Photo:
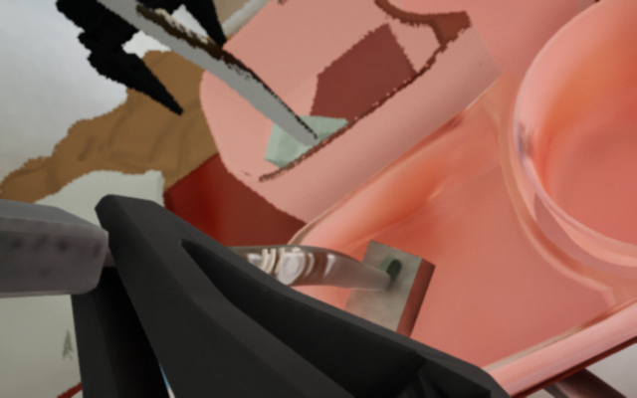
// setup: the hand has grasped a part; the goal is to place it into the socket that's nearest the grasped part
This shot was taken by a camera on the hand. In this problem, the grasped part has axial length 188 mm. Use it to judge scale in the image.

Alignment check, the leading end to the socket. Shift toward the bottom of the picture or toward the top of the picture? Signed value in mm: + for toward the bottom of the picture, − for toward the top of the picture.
-6.2

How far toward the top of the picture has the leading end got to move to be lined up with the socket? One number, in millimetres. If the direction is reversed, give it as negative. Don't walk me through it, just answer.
6.2

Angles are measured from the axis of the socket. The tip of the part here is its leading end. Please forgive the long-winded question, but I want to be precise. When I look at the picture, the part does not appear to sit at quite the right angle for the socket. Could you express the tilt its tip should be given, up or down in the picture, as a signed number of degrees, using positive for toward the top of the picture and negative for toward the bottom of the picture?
-4°

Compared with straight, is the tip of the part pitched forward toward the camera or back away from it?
The tip is pitched back away from the camera.

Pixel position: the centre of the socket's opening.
[389, 268]

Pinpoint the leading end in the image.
[382, 280]

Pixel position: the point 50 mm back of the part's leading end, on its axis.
[342, 277]

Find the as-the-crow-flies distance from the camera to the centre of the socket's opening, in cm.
22.7 cm

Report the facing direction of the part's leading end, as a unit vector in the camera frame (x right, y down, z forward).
[0.39, 0.17, 0.91]

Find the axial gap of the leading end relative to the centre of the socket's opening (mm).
1.2 mm

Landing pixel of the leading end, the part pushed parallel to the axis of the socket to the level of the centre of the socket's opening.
[382, 280]

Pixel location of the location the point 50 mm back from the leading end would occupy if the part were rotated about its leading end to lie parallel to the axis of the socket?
[338, 266]
